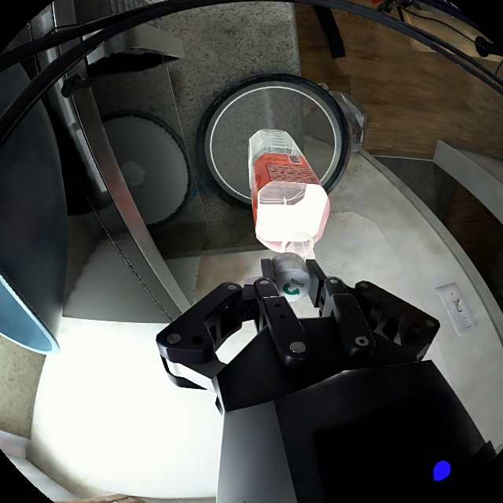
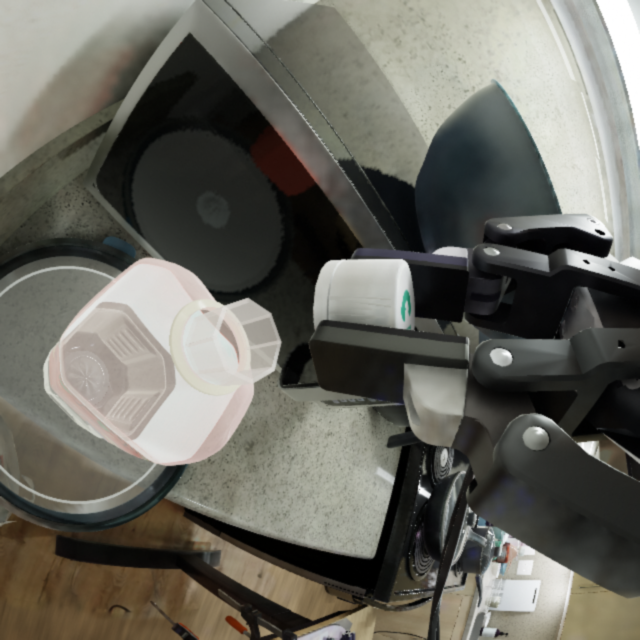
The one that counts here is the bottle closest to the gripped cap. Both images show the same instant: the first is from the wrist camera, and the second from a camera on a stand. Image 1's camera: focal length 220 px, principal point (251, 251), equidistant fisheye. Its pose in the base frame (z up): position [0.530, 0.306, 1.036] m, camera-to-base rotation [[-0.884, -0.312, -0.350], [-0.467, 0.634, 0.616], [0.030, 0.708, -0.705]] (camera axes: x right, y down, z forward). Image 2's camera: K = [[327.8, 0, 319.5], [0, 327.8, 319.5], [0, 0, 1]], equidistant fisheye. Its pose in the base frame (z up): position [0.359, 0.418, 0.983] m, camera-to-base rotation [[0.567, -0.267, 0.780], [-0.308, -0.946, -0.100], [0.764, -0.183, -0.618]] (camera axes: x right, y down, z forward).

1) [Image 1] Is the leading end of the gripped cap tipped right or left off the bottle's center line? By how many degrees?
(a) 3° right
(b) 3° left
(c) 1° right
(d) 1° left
b
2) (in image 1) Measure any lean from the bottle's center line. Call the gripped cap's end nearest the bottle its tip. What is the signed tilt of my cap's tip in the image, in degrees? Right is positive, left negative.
-3°
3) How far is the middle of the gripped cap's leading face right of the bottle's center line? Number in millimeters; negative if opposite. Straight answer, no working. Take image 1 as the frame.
-14.6
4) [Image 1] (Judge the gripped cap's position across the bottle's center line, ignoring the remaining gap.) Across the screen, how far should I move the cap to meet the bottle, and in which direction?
14.6 mm to the right
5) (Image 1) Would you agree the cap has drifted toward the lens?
Yes
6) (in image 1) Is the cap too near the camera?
Yes
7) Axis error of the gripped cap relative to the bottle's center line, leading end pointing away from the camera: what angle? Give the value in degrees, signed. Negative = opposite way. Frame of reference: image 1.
16
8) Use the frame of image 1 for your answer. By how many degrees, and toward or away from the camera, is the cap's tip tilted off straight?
16 degrees, away from the camera.
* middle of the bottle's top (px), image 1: (302, 262)
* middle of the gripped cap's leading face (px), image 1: (286, 269)
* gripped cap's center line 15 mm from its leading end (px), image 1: (289, 280)
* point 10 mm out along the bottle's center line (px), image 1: (304, 270)
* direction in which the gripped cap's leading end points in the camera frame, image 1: [0.00, -0.48, 0.88]
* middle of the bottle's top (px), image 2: (249, 340)
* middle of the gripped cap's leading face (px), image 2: (333, 313)
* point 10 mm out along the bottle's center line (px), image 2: (272, 334)
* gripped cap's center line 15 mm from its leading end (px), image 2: (381, 313)
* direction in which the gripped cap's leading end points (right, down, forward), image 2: [-0.89, -0.01, 0.45]
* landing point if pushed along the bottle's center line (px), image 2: (295, 322)
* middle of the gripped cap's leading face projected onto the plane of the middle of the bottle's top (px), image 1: (283, 254)
